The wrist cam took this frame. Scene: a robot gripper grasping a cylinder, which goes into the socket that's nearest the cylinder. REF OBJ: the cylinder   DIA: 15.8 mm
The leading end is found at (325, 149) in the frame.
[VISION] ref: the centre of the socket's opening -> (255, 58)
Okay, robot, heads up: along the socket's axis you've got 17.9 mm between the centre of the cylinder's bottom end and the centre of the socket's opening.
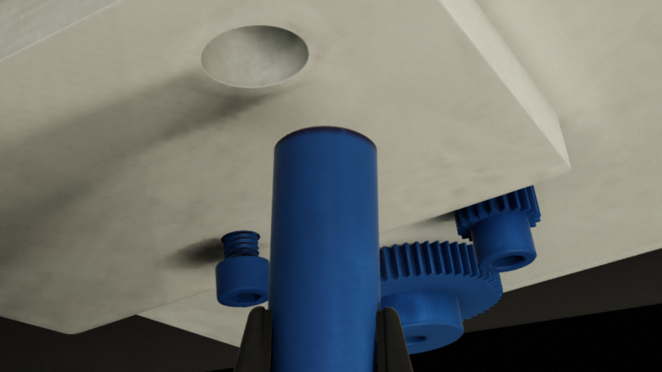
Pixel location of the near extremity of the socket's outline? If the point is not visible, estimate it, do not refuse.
(249, 26)
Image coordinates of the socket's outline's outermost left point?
(201, 64)
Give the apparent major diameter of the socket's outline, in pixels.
106
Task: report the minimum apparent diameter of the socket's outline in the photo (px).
61
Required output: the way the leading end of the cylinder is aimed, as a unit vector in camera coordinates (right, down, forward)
[0.00, -0.89, 0.46]
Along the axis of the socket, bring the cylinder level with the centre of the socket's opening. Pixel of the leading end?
(313, 53)
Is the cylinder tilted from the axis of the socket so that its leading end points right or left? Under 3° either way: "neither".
right
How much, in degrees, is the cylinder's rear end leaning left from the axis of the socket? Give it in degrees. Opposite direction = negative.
6.9
